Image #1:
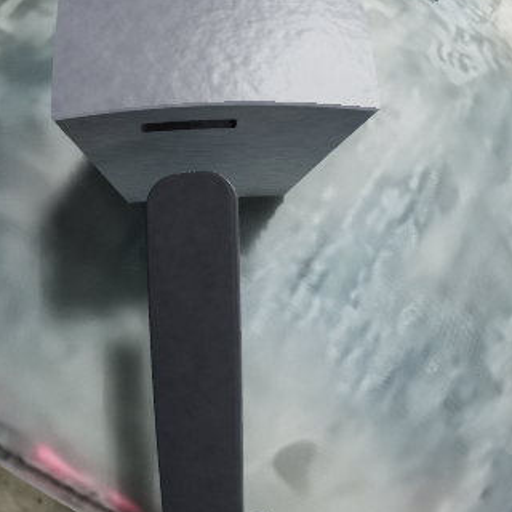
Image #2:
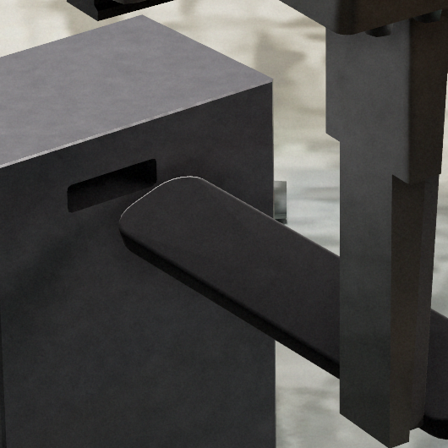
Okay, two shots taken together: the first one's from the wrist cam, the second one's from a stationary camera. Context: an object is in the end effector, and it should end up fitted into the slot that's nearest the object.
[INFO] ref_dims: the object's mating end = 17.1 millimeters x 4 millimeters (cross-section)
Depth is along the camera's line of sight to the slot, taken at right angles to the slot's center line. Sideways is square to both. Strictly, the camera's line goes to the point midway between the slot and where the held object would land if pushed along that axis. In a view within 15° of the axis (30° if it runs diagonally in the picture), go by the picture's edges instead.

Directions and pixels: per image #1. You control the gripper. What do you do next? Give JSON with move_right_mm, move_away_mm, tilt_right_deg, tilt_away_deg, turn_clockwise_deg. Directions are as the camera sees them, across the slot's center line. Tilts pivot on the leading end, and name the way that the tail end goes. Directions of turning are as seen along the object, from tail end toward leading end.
{"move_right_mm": 0.0, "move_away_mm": 0.3, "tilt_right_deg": 2, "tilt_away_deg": 0, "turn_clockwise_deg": 19}

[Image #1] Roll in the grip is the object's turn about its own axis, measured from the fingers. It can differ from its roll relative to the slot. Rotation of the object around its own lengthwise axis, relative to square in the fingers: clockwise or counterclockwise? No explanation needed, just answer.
counterclockwise
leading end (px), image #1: (190, 173)
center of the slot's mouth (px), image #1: (188, 125)
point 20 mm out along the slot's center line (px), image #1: (193, 228)
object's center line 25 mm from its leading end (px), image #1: (193, 308)
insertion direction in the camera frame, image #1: [-0.05, -0.98, -0.17]
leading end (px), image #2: (147, 203)
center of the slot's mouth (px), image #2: (112, 185)
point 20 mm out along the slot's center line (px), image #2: (185, 226)
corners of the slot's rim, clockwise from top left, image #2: (66, 186), (156, 157), (157, 184), (67, 214)
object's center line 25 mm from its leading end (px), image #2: (237, 257)
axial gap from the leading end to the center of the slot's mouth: 1.0 cm
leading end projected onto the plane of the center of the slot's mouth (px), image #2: (112, 183)
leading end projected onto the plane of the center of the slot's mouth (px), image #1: (188, 124)

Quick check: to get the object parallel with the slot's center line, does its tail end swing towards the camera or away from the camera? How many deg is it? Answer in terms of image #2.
1° away
